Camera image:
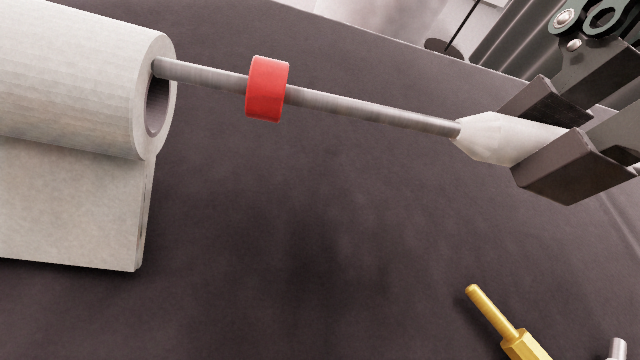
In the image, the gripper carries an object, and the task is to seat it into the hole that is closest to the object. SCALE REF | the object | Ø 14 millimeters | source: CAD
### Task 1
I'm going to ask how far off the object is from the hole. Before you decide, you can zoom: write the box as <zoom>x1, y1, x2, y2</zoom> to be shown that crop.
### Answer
<zoom>110, 0, 390, 280</zoom>
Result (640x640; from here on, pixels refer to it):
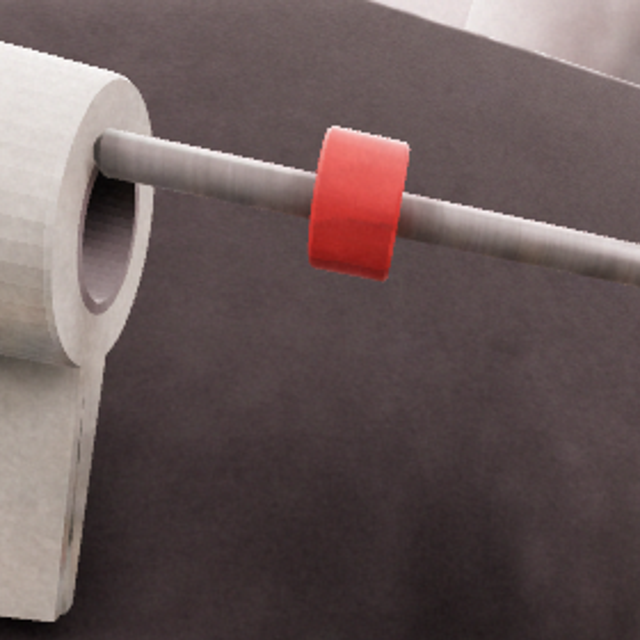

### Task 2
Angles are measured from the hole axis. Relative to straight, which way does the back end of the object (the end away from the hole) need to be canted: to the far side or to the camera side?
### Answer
Far side

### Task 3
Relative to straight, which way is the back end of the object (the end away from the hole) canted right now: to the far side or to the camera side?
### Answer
Camera side

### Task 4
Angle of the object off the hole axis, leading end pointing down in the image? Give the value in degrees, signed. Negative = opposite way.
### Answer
+2

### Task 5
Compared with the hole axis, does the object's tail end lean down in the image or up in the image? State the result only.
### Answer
Up

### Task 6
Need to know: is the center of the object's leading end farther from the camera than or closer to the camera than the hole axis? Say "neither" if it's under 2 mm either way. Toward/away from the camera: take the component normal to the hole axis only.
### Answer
Closer

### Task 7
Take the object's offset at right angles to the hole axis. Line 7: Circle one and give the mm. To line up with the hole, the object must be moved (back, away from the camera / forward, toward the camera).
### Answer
Back, away from the camera, 7.7 mm

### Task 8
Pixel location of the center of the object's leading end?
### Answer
(98, 150)

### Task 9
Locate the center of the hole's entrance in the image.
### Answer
(111, 228)

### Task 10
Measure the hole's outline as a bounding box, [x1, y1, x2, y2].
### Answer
[82, 152, 135, 302]

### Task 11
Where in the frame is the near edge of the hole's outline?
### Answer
(83, 226)

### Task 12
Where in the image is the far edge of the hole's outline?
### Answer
(133, 230)

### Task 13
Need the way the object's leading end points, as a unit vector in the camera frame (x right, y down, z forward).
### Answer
[-0.97, -0.16, -0.17]

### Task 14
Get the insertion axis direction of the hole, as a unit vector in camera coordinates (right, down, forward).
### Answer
[-0.96, -0.19, -0.21]

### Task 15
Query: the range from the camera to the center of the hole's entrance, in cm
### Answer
8.9 cm

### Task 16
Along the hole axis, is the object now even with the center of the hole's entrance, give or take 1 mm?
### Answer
Yes

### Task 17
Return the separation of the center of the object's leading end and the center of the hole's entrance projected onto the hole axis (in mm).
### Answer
0.3 mm

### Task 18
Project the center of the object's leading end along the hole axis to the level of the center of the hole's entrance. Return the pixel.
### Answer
(95, 150)
